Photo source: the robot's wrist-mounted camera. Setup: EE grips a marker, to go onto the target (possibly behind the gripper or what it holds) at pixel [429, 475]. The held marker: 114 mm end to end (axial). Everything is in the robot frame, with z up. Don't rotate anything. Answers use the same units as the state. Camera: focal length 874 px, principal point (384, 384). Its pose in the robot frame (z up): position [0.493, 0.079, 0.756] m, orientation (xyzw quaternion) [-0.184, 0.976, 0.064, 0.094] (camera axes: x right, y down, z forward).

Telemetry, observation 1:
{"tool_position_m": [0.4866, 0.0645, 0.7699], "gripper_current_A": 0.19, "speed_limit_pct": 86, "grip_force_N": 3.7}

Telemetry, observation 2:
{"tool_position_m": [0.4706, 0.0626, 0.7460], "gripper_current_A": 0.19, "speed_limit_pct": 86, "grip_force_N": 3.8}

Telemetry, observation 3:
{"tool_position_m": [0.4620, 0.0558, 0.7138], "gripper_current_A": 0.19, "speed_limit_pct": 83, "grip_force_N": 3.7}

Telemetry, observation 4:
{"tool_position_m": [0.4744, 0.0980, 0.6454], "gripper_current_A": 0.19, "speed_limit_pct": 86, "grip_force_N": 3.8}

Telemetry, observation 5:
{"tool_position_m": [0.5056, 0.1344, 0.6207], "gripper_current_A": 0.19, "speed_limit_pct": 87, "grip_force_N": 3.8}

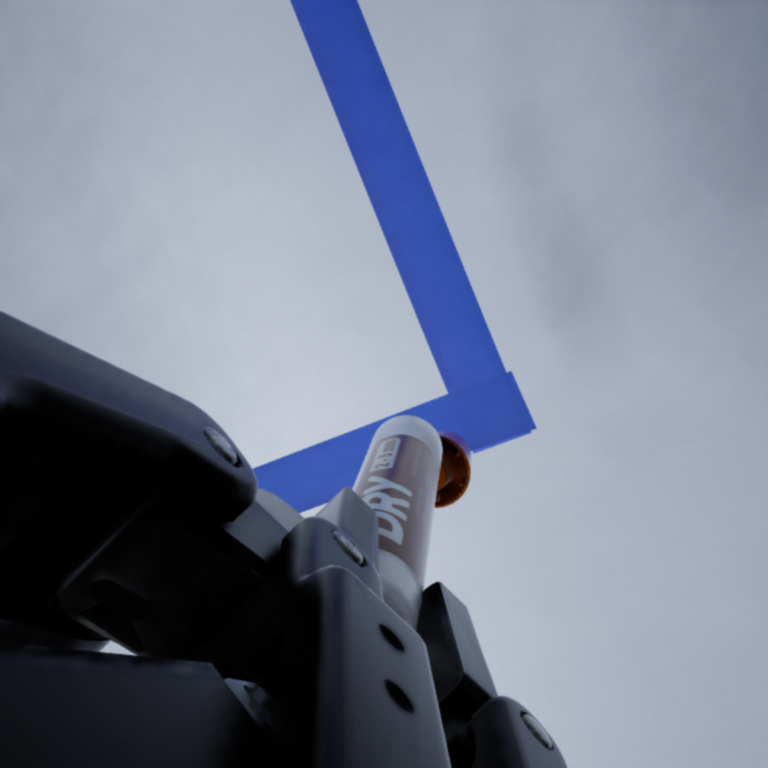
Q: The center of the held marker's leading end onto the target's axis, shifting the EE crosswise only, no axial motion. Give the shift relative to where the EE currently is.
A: [-0.0076, 0.0046, 0.0000]
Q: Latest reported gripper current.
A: 0.19 A
